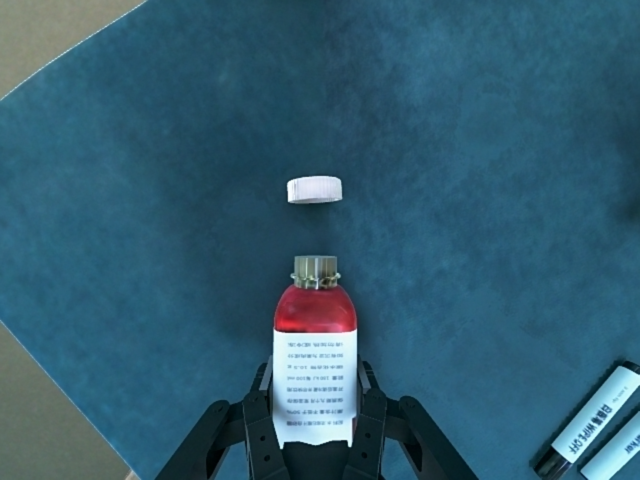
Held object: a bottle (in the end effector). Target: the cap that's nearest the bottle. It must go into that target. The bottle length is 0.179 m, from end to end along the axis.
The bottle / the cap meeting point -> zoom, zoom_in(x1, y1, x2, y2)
zoom_in(170, 110, 460, 400)
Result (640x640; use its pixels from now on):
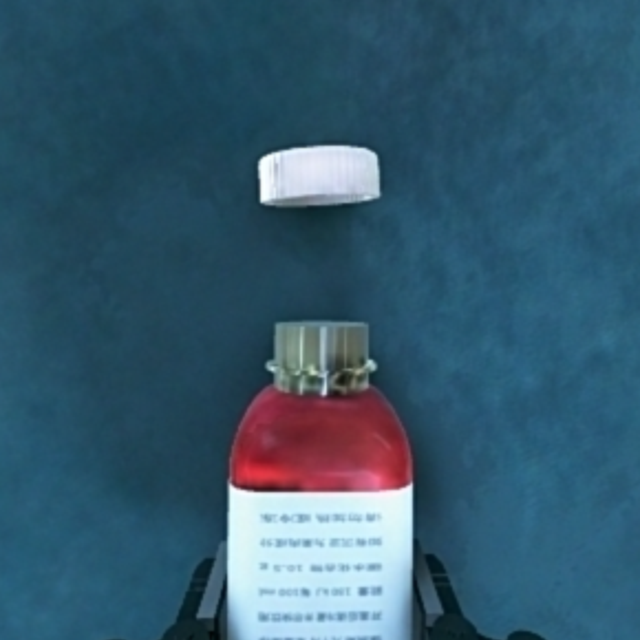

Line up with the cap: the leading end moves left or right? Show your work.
Leading end at (321, 323), cap at (320, 200)
Gap along the axis ≈ 43.0 mm
Pushed straight in, it lands at (314, 201)
Its miss has a component of 6.6 px left
Scale that way ≈ 2.92 px/mm
Offset = 6.6 / 2.92 = 2.3 mm
=> right

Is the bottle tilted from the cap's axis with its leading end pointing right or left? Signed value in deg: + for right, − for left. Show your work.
Leading end at (321, 323)
50 mm back along its center line: (320, 465)
If it were straight, that would be at (329, 458)
The difference has a component of 9.3 px left
At about 2.77 px/mm, that's 9.3 / 2.77 = 3.4 mm
Its rear end leans asin(3.4 / 50) = 4° that way, so its leading end points right
=> 4

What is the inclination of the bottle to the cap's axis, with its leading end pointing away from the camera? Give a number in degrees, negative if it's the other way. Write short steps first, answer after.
Leading end at (321, 323)
50 mm back along its center line: (320, 465)
If it were straight, that would be at (329, 458)
The difference has a component of 7.5 px towards the camera
At about 1.31 px/mm, that's 7.5 / 1.31 = 5.7 mm
Its rear end leans asin(5.7 / 50) = 7° that way, so its leading end points away from the camera
=> 7

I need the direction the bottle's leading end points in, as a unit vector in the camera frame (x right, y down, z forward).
[0.01, -1.00, 0.02]
